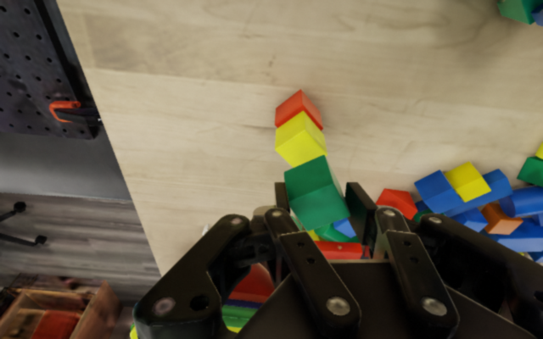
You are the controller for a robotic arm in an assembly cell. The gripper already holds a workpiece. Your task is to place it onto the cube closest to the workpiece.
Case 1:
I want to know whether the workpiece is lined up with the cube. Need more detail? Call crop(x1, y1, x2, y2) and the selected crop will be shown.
crop(250, 110, 380, 240)
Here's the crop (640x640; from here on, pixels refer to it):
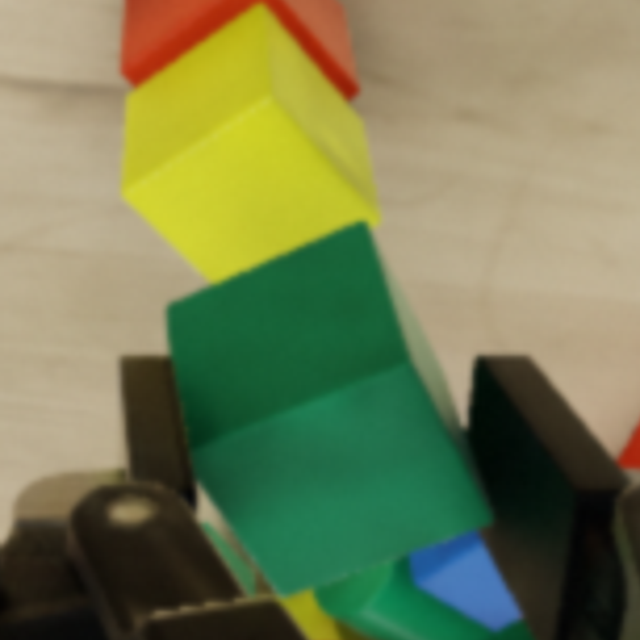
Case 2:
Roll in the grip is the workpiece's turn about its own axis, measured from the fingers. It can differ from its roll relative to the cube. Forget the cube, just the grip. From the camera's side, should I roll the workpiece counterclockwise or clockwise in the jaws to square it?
clockwise
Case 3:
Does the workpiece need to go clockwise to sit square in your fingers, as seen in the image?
Yes
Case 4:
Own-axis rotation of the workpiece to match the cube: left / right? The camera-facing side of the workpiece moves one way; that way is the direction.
left
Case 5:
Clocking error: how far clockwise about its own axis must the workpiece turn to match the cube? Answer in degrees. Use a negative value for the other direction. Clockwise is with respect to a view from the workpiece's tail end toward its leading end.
-11.8
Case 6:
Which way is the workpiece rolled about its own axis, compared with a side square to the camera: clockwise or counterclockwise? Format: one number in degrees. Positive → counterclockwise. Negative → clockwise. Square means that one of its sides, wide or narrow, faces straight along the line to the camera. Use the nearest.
13.5
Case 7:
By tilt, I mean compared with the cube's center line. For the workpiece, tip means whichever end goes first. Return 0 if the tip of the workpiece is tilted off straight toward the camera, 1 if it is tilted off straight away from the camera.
1
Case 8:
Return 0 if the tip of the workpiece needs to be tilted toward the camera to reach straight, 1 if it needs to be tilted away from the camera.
0
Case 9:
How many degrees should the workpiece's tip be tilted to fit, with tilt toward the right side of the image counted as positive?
4.3°
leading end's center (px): (305, 336)
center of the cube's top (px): (251, 210)
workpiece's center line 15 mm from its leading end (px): (322, 411)
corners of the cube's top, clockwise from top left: (117, 195), (270, 94), (385, 225), (235, 311)
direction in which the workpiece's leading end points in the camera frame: [-0.02, -0.60, 0.80]
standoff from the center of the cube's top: 29.6 mm
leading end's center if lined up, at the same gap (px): (260, 339)
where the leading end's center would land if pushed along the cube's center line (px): (292, 207)
